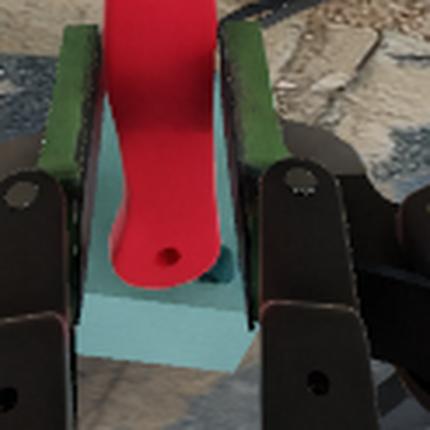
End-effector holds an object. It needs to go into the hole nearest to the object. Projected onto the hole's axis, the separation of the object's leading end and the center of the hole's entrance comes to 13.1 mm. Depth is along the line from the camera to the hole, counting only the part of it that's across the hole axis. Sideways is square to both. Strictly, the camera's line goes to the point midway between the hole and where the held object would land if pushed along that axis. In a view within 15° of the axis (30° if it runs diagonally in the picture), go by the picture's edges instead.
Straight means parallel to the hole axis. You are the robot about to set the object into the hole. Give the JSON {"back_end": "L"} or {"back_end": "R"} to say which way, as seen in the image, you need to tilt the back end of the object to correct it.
{"back_end": "R"}
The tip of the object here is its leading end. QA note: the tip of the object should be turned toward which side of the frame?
Left
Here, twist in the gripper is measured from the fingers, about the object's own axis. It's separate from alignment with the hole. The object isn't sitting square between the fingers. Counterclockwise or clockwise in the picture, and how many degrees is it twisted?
Counterclockwise, 6.9°
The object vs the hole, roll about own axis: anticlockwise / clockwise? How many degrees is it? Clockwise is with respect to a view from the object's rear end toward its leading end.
9.3° anticlockwise
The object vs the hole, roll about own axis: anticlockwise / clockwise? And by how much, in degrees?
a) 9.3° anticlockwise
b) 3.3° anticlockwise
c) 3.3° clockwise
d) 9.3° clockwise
a
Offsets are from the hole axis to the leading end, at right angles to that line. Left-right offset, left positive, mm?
2 mm
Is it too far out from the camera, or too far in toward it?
Too far in toward the camera, 12 mm.
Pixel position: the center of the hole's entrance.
(182, 259)
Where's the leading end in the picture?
(166, 273)
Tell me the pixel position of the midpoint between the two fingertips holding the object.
(162, 72)
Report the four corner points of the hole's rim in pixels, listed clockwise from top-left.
(133, 233), (232, 246), (234, 285), (130, 272)
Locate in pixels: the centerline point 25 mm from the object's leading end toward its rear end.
(163, 211)
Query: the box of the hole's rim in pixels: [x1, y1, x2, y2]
[130, 233, 234, 285]
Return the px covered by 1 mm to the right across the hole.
4.0
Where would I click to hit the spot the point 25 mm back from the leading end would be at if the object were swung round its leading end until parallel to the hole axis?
(187, 221)
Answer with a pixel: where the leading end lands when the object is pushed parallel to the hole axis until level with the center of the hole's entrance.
(155, 298)
